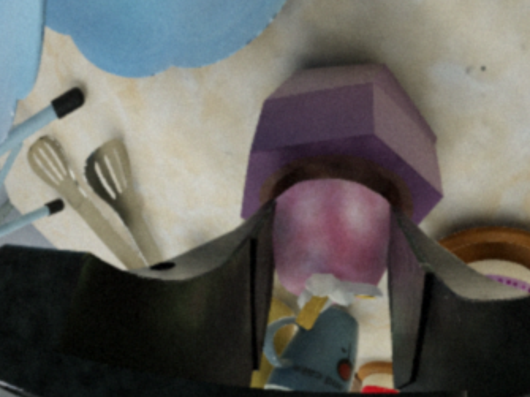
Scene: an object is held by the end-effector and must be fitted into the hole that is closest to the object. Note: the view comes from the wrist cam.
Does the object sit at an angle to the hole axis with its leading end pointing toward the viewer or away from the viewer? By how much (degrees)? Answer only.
Away, 3°
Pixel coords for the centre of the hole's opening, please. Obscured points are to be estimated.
[335, 208]
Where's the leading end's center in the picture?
[332, 218]
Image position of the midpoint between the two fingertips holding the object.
[333, 198]
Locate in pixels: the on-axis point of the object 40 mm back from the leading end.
[326, 304]
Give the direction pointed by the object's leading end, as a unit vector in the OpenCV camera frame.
[0.04, -0.80, 0.60]
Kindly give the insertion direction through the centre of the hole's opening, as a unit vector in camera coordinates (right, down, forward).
[0.03, -0.83, 0.55]
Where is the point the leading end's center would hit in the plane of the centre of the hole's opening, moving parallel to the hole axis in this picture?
[333, 207]
